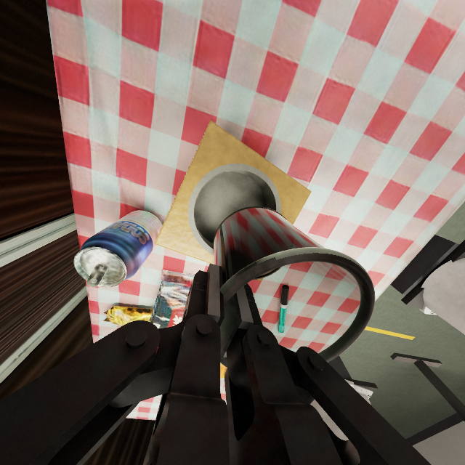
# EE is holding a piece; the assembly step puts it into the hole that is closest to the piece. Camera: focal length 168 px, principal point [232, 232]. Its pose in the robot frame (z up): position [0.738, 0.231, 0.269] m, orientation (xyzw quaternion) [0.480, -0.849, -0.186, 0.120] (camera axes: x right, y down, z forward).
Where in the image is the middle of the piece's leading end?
[253, 244]

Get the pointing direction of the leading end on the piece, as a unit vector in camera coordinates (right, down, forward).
[-0.10, -0.39, 0.92]

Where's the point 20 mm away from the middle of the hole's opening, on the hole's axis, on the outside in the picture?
[244, 218]

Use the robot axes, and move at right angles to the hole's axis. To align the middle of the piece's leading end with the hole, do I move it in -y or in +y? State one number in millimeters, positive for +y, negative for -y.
-4.3

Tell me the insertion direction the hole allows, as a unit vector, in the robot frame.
[0.00, 0.30, -0.95]

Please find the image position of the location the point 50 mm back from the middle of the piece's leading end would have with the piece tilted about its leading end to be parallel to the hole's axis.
[279, 266]

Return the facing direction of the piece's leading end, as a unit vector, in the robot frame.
[0.00, 0.09, -1.00]

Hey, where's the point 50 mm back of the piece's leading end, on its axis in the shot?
[267, 274]

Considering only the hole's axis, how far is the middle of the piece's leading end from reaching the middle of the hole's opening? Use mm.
Can't tell exactly at this size: about 8 to 27 mm. A closer look would settle it.

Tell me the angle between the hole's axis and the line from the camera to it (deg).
21°

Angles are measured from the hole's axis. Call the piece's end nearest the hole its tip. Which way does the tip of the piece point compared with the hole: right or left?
Right

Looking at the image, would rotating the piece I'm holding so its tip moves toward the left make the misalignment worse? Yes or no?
No

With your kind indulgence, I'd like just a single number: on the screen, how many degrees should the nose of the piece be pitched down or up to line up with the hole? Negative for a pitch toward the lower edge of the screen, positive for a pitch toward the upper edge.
-7°

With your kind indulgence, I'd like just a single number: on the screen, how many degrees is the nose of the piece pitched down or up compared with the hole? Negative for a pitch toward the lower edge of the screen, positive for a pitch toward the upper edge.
+7°

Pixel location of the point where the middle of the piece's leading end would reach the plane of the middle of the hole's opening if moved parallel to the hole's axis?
[249, 241]

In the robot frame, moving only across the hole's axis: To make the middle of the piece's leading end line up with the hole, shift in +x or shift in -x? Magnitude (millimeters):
+x, 33.5 mm

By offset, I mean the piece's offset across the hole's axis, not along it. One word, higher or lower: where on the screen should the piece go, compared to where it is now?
higher

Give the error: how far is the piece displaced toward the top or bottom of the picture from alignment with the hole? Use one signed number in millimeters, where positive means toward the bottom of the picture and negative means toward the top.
+30.8 mm

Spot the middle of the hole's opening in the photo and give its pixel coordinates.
[237, 214]

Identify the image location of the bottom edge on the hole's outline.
[237, 254]
